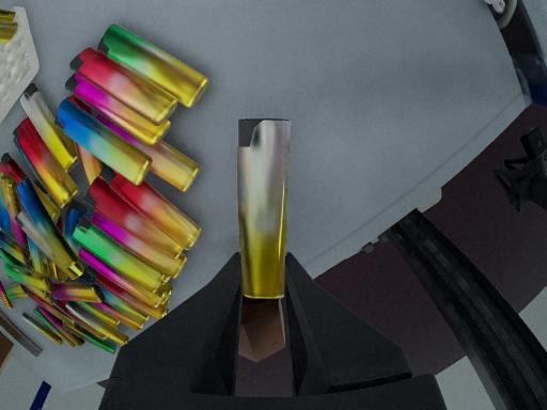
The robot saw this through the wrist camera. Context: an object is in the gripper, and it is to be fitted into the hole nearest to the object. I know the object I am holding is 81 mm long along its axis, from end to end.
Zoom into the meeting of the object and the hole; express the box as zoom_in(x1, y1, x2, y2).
zoom_in(110, 120, 340, 350)
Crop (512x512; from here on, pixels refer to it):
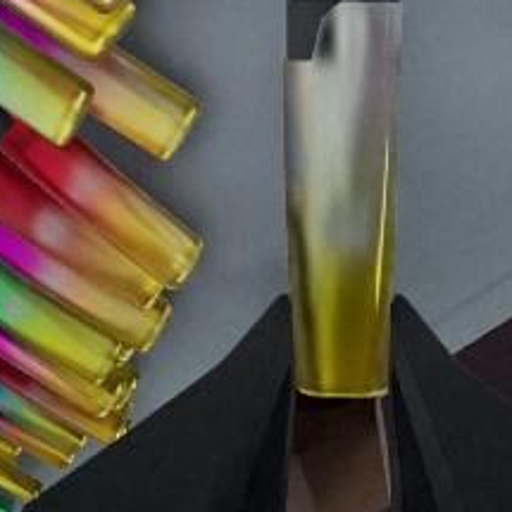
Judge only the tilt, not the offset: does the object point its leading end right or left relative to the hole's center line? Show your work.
Leading end at (342,386)
50 mm back along its center line: (341,167)
If it were straight, that would be at (302,181)
The difference has a component of 42.5 px right
At about 5.59 px/mm, that's 42.5 / 5.59 = 7.6 mm
Its rear end leans asin(7.6 / 50) = 9° that way, so its leading end points left
Answer: Left
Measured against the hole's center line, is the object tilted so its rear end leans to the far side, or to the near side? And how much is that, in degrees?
6 degrees to the far side
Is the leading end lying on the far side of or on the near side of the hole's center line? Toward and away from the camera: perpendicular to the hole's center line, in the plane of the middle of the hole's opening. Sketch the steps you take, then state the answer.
Leading end at (342,386), hole at (304,392)
Gap along the axis ≈ 3.9 mm
Pushed straight in, it lands at (344,398)
Its miss has a component of 14.7 px to the near side
Scale that way ≈ 3.06 px/mm
Offset = 14.7 / 3.06 = 4.8 mm
Answer: Near side
